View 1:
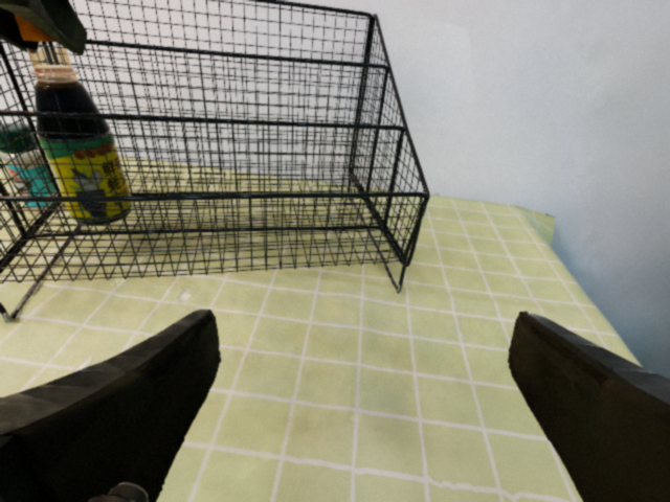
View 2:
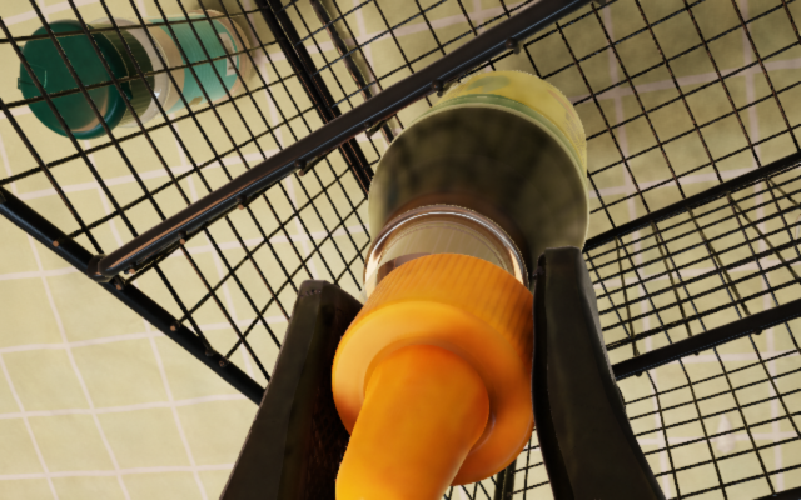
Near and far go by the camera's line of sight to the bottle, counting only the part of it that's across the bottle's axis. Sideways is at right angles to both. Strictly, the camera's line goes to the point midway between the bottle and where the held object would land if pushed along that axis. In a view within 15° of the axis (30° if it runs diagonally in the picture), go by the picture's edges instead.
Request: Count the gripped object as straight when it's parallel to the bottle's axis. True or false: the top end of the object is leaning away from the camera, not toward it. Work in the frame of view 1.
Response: True
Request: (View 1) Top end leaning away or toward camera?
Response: away
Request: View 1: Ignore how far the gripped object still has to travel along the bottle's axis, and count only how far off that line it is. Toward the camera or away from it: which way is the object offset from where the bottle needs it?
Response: Toward
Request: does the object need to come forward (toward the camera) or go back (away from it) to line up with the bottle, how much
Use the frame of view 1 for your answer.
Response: back, 5 mm
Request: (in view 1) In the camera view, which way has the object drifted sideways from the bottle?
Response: To the right
